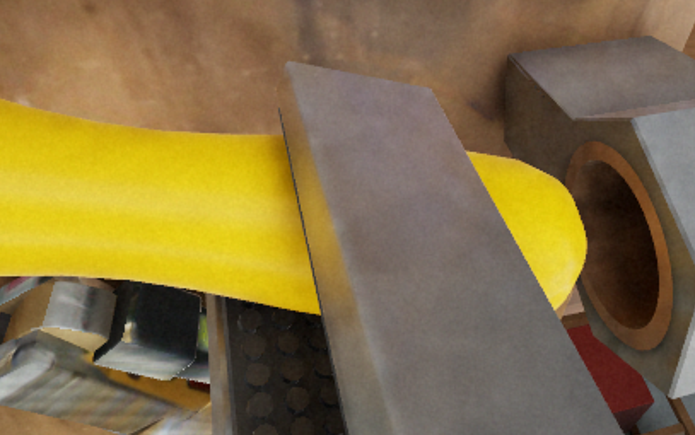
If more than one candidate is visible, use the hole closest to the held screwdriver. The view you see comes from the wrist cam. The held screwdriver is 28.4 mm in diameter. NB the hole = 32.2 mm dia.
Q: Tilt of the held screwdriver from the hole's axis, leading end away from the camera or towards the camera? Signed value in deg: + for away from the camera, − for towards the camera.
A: 24

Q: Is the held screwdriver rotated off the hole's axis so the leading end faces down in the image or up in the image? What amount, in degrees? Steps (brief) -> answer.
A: Leading end at (558, 245)
50 mm back along its center line: (295, 221)
If it were straight, that would be at (283, 303)
The difference has a component of 69.2 px up in the image
At about 6.59 px/mm, that's 69.2 / 6.59 = 10.5 mm
Its tail end leans asin(10.5 / 50) = 12° that way, so its leading end points down in the image
=> down, 12°

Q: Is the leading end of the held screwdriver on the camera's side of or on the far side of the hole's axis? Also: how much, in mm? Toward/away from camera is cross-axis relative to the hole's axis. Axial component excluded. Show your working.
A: Leading end at (558, 245), hole at (609, 242)
Gap along the axis ≈ 10.6 mm
Pushed straight in, it lands at (610, 234)
Its miss has a component of 3.4 px towards the camera
Scale that way ≈ 2.3 px/mm
Offset = 3.4 / 2.3 = 1.5 mm
=> camera's side, 1.5 mm
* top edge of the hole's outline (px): (586, 161)
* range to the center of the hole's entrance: 11.3 cm
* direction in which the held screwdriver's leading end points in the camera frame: [0.85, 0.18, 0.50]
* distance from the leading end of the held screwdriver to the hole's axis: 2.0 mm
